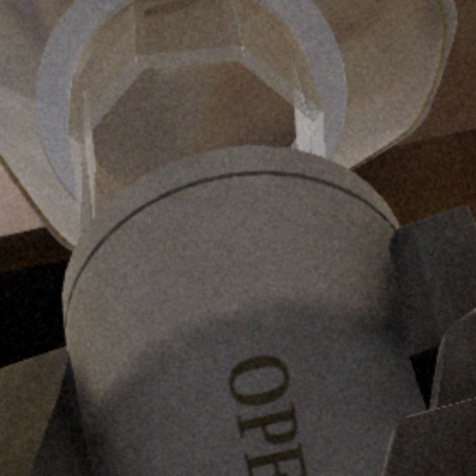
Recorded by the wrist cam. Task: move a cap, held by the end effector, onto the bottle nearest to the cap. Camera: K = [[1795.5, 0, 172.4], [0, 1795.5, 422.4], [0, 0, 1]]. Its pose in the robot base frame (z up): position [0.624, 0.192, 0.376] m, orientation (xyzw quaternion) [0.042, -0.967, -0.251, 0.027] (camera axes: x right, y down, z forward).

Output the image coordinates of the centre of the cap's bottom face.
(235, 290)

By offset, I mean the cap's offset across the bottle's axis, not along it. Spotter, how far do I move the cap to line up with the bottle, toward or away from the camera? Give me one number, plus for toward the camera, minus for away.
+5.4 mm

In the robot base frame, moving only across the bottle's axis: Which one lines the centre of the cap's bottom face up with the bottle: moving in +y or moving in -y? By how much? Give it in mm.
-y, 4.8 mm

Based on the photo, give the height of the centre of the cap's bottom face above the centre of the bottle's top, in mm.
15.5 mm

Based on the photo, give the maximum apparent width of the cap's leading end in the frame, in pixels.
348 px

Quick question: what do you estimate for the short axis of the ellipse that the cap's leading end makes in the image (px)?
270 px

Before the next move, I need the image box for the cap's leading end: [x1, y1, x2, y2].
[62, 143, 406, 419]

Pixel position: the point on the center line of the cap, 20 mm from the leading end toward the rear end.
(269, 441)

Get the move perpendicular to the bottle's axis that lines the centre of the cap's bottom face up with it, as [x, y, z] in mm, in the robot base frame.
[3.0, -4.8, 0.0]

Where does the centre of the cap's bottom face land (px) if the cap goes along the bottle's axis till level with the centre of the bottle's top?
(225, 222)

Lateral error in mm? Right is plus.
1.9 mm

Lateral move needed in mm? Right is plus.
-1.9 mm

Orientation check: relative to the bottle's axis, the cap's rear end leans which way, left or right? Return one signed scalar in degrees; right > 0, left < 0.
3.0

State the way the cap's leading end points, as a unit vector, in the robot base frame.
[0.10, -0.22, -0.97]

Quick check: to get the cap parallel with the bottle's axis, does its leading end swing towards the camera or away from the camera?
Away

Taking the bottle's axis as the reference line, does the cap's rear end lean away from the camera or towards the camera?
Away
